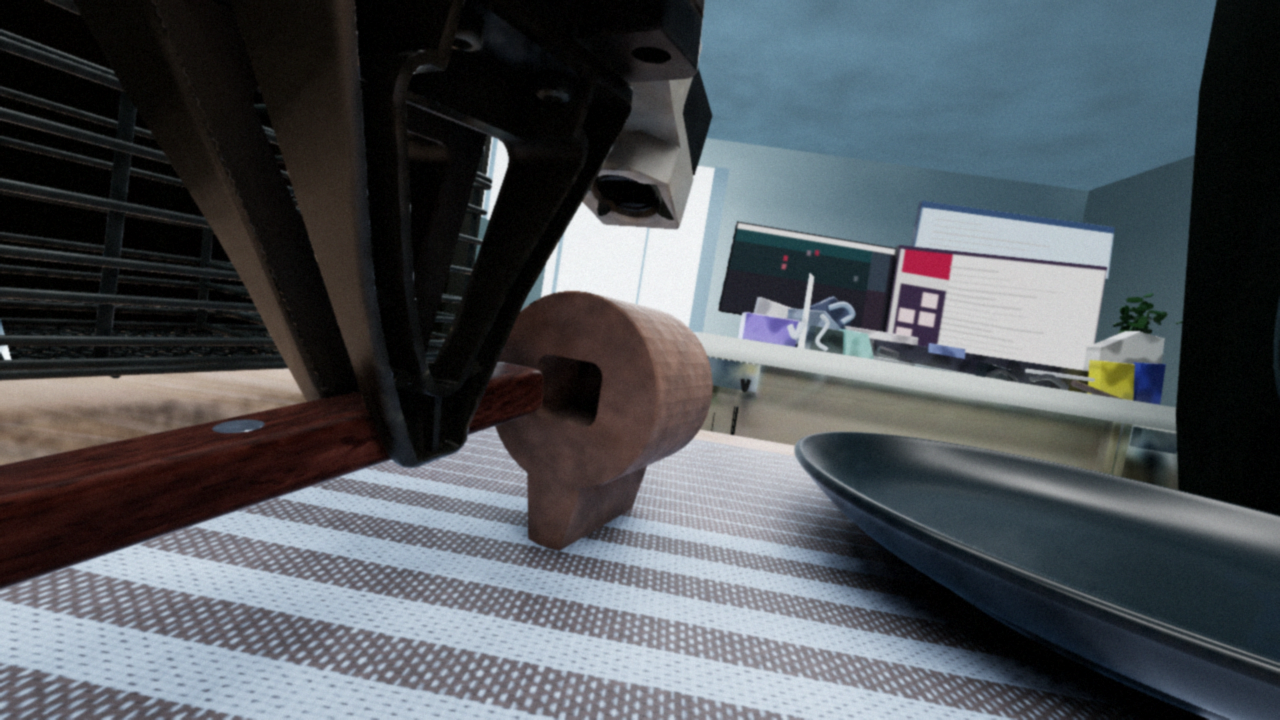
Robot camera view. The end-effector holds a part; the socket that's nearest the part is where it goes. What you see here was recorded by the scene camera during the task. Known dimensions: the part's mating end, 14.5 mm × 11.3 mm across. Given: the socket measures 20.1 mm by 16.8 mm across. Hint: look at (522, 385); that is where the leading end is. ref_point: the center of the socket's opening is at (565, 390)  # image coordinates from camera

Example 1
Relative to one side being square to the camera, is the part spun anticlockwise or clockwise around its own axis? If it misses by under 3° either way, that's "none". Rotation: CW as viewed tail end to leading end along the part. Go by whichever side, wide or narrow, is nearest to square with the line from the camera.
Clockwise

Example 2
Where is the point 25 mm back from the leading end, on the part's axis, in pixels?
(445, 406)

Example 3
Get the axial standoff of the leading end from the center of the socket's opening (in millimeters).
10.5

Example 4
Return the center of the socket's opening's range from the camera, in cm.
13.8 cm

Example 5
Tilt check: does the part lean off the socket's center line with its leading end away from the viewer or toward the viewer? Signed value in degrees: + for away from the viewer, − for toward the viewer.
-2

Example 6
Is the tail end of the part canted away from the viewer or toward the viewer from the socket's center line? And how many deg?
2° away

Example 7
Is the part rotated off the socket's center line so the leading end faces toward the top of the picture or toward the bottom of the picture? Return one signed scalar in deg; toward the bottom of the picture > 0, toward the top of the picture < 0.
-8

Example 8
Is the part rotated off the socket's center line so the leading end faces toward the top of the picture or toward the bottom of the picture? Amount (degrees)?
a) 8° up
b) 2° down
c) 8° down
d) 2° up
a

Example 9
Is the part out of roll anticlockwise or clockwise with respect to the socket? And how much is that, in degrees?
1° anticlockwise

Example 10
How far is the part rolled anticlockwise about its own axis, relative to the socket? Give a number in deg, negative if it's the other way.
1

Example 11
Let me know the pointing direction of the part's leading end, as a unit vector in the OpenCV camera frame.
[0.43, -0.13, 0.89]

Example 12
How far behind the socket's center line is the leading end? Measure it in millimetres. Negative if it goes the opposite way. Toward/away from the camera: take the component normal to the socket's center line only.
5.8

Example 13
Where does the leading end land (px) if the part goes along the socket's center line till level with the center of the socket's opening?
(546, 383)
